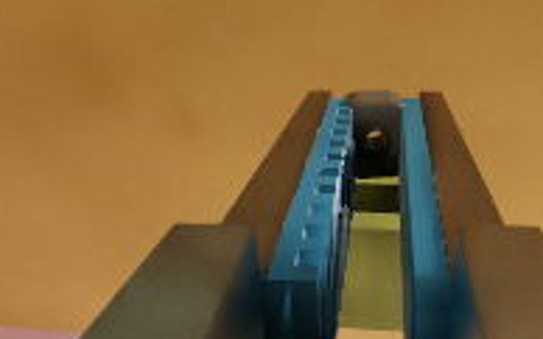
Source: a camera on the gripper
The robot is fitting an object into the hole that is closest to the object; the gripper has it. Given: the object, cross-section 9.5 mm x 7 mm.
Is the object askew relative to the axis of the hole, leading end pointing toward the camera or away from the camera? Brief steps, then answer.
If it were straight, the object would be seen about 51° from end-on
It's seen about 64° from end-on
Its back end leans 64 - 51 = 13° away from the camera, so its leading end points toward the camera
Answer: toward
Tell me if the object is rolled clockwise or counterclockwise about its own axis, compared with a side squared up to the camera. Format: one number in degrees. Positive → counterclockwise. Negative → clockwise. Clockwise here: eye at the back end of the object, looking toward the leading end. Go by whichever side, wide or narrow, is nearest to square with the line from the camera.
7
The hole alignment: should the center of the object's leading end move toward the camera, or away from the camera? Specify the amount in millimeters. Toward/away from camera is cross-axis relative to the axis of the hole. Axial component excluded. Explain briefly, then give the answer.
Leading end at (374, 169), hole at (372, 197)
Gap along the axis ≈ 11.8 mm
Pushed straight in, it lands at (373, 223)
Its miss has a component of 25.7 px toward the camera
Scale that way ≈ 3.91 px/mm
Offset = 25.7 / 3.91 = 6.6 mm
Answer: 6.6 mm away
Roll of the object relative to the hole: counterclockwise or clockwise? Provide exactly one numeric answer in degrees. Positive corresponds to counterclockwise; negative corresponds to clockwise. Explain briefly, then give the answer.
Across its leading end, its midline runs from (346, 171) to (402, 168)
Matched to the hole, that would run from (346, 169) to (402, 170)
So it's rolled about 10° counterclockwise
Answer: 10
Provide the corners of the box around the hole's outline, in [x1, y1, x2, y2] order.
[341, 181, 401, 214]
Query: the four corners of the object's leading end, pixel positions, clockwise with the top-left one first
(344, 162), (399, 159), (406, 178), (347, 181)
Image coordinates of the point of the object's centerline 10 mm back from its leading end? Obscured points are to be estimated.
(374, 111)
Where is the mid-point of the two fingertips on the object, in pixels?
(374, 142)
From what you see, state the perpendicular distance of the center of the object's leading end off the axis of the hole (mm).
6.6
